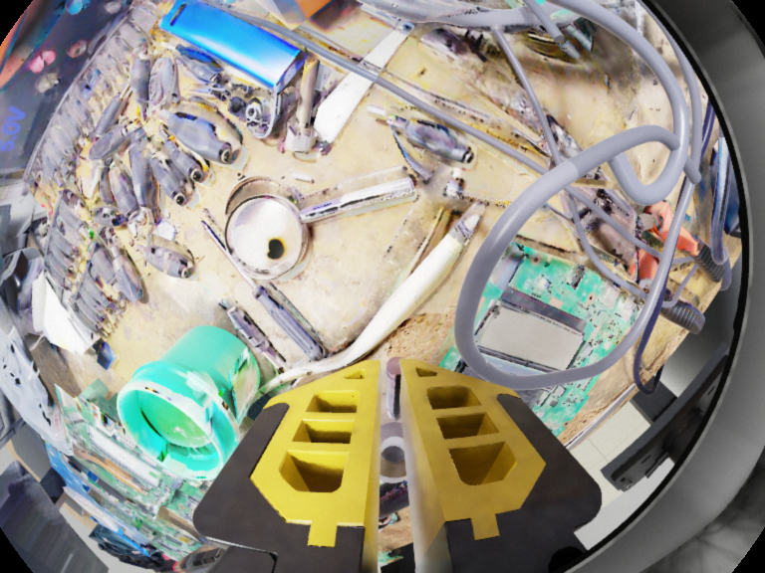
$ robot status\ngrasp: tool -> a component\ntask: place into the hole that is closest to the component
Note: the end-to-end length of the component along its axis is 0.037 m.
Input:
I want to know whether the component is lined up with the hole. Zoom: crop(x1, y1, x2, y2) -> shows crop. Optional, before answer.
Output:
crop(340, 370, 470, 500)
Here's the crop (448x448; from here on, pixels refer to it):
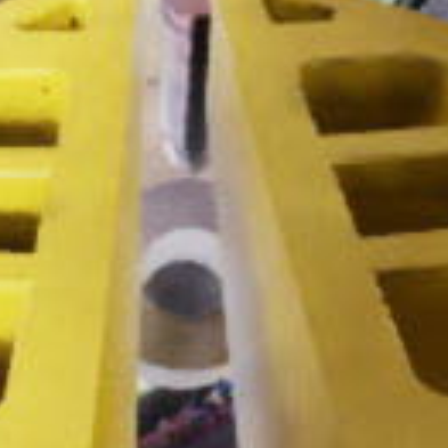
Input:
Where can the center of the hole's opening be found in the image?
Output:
(188, 272)
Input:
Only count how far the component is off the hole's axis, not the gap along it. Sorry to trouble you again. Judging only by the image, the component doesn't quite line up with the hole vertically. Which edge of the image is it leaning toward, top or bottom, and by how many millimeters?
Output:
Top, 9.3 mm
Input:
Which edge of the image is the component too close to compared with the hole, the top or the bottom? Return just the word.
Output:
top
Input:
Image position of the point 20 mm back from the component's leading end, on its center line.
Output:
(195, 82)
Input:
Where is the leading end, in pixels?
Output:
(191, 170)
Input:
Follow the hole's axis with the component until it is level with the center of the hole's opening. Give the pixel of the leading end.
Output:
(187, 202)
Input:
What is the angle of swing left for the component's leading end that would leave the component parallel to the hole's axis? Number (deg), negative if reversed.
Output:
1
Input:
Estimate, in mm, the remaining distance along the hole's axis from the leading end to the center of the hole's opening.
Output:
Can't tell exactly from nearly end-on: roughly 13 to 27 mm. A look from the side would help.
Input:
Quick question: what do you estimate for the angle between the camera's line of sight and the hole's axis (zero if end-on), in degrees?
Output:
10
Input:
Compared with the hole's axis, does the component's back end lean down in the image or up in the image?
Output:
up
